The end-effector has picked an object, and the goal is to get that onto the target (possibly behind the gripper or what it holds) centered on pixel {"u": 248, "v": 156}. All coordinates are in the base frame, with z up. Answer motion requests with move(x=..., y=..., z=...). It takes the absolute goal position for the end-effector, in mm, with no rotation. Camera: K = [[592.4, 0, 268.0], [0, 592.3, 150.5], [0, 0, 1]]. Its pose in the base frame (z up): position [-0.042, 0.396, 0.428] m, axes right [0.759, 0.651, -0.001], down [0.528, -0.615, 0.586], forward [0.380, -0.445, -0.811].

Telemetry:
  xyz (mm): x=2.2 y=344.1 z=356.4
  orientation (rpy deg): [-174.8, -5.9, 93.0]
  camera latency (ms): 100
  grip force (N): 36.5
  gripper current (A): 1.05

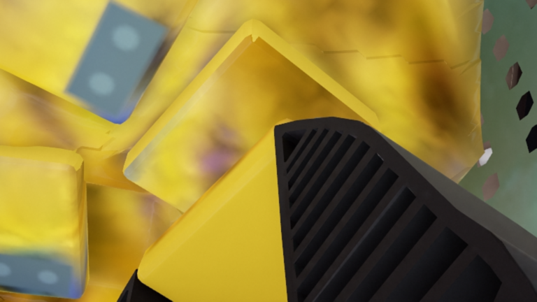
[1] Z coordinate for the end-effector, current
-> 356.4 mm
